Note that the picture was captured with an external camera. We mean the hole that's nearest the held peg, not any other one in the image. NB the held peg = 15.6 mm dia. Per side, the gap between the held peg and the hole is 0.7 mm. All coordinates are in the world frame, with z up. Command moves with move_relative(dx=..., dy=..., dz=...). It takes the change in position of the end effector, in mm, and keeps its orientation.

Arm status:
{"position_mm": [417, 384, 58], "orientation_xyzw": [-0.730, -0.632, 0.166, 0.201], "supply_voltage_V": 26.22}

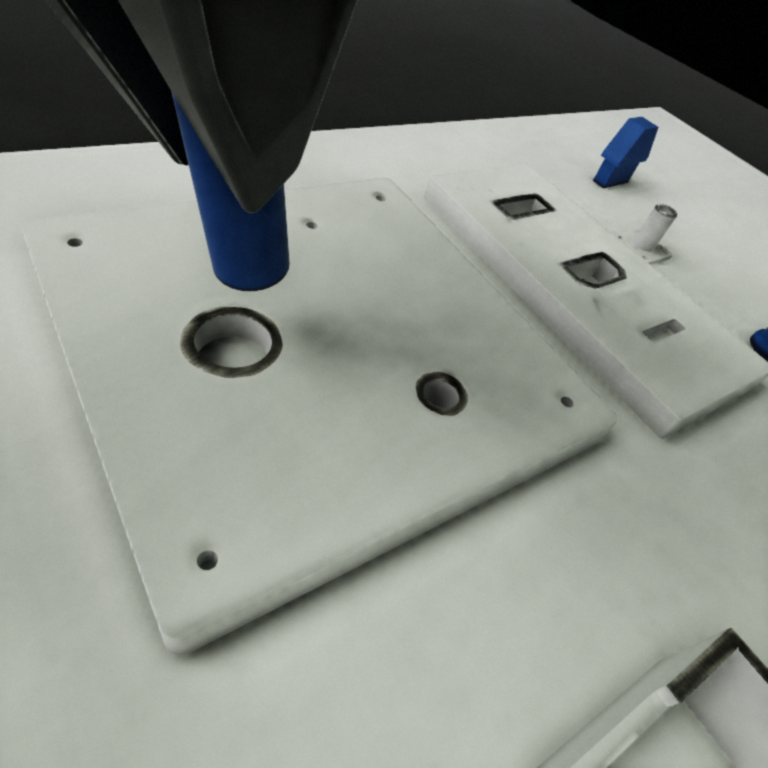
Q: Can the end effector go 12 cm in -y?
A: move_relative(dx=0, dy=-120, dz=0)

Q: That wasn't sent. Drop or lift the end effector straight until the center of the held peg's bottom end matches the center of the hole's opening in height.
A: move_relative(dx=0, dy=0, dz=-19)

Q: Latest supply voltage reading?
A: 26.22 V
